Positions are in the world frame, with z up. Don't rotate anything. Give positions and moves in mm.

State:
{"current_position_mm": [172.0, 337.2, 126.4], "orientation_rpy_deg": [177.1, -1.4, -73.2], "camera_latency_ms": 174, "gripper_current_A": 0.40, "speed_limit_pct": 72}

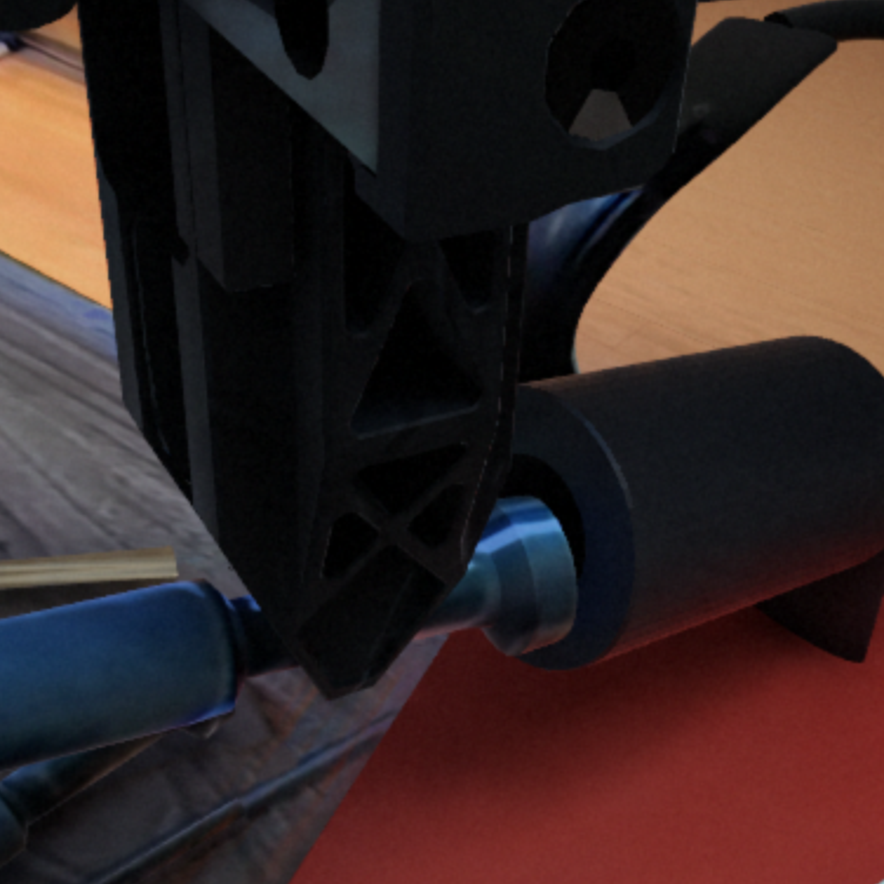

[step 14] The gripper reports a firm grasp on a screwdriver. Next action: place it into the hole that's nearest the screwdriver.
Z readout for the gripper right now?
126.4
